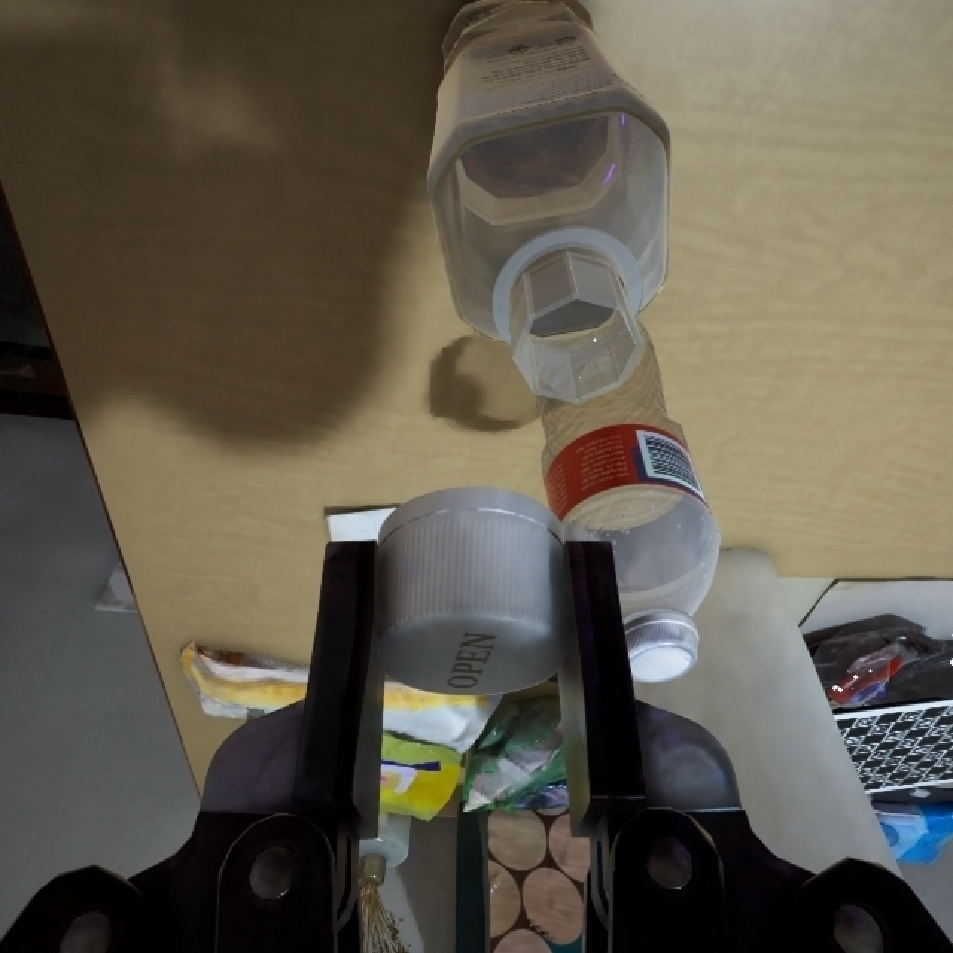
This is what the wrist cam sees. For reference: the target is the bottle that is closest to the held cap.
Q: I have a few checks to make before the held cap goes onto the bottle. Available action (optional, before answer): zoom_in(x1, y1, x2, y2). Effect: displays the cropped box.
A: zoom_in(190, 150, 730, 690)
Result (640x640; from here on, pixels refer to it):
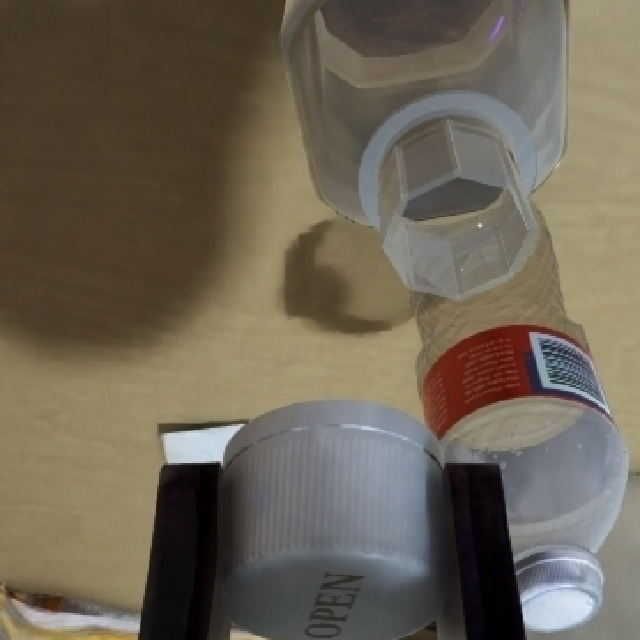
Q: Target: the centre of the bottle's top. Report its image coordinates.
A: (459, 238)
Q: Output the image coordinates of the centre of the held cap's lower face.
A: (333, 464)
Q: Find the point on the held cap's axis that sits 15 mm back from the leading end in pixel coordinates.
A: (333, 562)
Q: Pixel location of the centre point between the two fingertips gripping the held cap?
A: (332, 497)
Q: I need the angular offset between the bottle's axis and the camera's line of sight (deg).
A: 33.8°
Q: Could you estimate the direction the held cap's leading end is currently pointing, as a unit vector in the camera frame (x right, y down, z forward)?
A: [0.00, -0.79, 0.61]
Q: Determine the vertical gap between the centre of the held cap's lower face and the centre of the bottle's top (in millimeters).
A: 39.4 mm
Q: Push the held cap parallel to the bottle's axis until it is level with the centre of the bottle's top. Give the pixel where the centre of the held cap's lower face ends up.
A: (332, 297)
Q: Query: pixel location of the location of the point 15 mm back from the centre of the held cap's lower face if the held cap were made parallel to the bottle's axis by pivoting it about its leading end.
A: (333, 552)
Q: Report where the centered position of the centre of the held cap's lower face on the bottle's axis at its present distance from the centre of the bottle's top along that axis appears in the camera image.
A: (494, 403)
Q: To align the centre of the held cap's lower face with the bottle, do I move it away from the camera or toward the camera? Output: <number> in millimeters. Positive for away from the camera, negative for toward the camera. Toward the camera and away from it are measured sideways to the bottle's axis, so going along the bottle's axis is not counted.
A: -9.2
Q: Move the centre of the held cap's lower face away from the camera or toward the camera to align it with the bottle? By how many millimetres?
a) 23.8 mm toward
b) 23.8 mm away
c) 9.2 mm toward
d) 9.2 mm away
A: c
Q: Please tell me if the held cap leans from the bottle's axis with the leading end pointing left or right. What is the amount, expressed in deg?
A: Right, 1.4°
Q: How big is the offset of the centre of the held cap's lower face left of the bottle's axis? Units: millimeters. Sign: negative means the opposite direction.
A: 22.6
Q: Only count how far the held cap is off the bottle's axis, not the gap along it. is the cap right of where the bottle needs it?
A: no
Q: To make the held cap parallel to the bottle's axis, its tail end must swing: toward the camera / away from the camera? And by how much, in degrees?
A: Toward, 9.1°
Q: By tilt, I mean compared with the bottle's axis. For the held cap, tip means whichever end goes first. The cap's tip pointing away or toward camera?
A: toward
